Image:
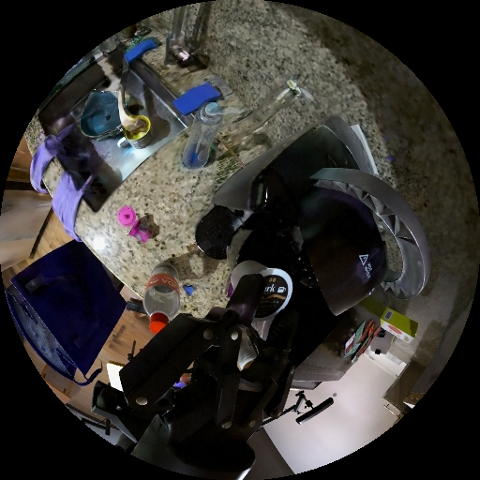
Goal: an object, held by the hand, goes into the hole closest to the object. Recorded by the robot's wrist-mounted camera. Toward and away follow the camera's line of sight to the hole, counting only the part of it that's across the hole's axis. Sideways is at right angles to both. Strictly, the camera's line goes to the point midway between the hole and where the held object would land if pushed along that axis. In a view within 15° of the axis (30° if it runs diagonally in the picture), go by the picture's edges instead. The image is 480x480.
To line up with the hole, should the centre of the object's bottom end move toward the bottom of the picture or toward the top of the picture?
up
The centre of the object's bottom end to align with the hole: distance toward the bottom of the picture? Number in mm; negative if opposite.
-23
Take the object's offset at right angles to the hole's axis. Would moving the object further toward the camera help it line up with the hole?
No
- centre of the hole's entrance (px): (273, 270)
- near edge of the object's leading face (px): (235, 267)
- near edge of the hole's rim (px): (260, 259)
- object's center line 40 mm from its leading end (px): (265, 295)
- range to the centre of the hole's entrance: 19.1 cm
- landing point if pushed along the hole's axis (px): (246, 275)
